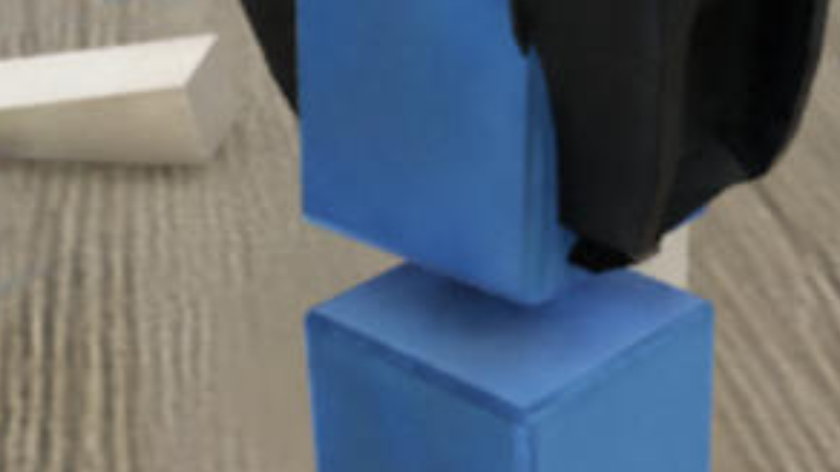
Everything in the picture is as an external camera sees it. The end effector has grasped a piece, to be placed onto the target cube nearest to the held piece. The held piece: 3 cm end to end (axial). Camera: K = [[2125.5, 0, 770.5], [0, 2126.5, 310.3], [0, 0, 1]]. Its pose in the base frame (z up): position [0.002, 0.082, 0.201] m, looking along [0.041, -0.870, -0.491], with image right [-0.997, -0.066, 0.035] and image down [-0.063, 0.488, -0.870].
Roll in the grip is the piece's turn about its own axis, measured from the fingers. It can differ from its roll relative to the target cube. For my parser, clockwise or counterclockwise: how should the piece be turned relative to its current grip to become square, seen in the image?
clockwise
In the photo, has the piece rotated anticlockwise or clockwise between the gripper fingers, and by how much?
It has rotated 6° anticlockwise between the fingers.
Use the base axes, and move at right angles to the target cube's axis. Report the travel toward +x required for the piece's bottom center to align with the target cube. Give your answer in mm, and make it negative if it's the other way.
-1.5
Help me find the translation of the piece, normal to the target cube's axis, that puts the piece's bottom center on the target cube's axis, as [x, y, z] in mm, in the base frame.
[-1.5, 7.8, 0.0]
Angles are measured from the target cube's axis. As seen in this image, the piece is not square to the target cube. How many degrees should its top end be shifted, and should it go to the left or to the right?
3 degrees, to the left
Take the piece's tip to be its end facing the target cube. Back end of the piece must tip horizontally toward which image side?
Left
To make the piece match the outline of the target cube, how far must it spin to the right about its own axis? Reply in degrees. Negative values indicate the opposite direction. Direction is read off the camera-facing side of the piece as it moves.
-5
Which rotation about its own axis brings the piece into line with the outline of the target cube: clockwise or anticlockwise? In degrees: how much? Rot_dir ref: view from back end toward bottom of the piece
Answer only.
clockwise, 5°
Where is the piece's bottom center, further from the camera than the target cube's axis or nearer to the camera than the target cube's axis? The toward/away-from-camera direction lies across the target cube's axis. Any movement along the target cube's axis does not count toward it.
further
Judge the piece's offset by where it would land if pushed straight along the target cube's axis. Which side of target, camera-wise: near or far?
Far.
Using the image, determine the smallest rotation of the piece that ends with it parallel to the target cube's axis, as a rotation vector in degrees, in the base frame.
[-3, 2, 0]
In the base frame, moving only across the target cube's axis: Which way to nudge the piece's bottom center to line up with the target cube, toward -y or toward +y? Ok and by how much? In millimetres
+y, 7.8 mm
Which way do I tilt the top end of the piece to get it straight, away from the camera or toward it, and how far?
Toward the camera, 2 degrees
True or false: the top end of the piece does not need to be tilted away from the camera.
True
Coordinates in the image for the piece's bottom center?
[508, 218]
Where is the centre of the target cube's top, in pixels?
[510, 305]
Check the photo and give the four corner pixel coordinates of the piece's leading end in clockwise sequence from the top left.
[294, 222], [487, 138], [712, 214], [533, 313]
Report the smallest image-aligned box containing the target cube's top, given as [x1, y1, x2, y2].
[294, 210, 721, 418]
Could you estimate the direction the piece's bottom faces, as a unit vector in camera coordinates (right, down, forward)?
[-0.08, 0.89, 0.45]
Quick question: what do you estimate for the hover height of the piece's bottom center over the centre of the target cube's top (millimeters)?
5.4 mm
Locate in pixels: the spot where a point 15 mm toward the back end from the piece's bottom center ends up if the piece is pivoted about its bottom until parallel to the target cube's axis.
[504, 77]
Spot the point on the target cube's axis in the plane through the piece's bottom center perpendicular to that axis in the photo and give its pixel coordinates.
[509, 256]
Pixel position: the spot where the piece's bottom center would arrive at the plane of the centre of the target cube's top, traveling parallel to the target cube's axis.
[509, 266]
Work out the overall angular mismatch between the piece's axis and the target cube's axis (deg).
4°
